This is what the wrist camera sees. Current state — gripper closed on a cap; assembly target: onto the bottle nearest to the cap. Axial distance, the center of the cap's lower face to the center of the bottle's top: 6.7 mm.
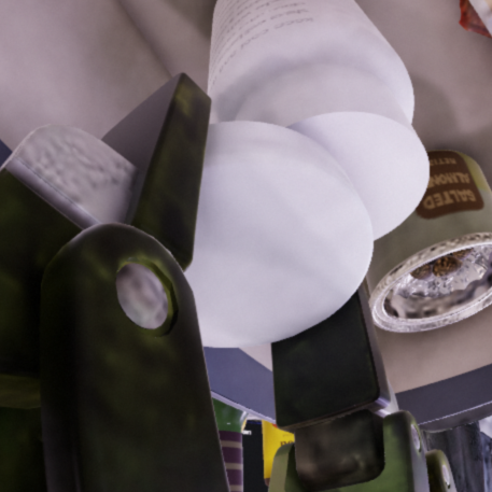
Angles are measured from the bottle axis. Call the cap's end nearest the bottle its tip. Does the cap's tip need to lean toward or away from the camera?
It needs to lean toward the camera.
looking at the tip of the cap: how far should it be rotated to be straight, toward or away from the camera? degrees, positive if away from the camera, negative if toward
-9°
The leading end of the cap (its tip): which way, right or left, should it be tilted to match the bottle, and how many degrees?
Right, 5°
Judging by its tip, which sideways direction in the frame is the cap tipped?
Left
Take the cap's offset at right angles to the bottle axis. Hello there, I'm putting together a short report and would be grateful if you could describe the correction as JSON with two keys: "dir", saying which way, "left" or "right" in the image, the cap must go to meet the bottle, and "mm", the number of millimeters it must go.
{"dir": "right", "mm": 20.0}
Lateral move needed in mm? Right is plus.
20.0 mm
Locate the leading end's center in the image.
(236, 232)
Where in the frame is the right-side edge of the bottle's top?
(428, 181)
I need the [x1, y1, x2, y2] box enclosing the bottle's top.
[233, 111, 428, 254]
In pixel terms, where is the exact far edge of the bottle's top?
(334, 253)
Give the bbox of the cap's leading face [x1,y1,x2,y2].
[113, 120, 354, 308]
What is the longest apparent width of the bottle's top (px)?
198
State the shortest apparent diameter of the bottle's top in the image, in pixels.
135
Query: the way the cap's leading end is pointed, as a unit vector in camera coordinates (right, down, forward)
[-0.07, -0.58, 0.81]
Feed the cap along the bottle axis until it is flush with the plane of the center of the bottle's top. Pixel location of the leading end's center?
(235, 205)
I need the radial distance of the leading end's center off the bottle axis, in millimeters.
20.1
